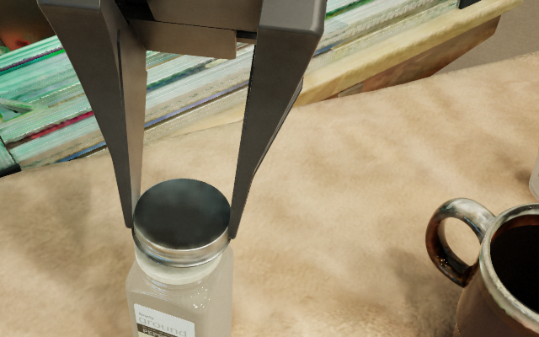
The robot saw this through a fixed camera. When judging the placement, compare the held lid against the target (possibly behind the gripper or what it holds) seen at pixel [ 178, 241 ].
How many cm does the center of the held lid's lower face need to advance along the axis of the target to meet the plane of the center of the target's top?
0.47 cm

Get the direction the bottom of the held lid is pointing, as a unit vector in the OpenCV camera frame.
[-0.09, 0.71, 0.70]

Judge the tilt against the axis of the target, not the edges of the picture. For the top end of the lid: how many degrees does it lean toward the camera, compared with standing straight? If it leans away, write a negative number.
-4.2°

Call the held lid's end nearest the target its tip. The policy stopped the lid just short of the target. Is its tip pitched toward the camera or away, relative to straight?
Its tip is pitched toward the camera.

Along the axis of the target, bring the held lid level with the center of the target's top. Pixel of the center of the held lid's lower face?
x=182, y=234

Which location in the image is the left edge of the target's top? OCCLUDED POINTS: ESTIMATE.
x=133, y=244

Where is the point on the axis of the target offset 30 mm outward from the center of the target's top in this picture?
x=176, y=199

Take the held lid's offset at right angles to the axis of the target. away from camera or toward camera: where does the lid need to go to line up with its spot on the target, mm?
toward camera, 3.6 mm

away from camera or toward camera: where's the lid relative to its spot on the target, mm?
away from camera, 3.6 mm

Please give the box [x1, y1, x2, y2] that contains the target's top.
[134, 206, 223, 279]

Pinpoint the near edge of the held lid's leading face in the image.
x=185, y=268

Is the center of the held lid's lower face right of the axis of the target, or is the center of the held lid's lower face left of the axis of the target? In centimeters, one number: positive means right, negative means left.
0.20

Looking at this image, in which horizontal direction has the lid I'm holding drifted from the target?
To the right.

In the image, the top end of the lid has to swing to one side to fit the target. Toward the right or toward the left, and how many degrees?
Toward the left, 2.3°

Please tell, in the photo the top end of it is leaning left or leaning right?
right

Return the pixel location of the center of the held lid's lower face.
x=182, y=228

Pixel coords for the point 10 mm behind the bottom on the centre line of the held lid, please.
x=182, y=213

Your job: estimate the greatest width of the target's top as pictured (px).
89

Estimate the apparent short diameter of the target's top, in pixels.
72
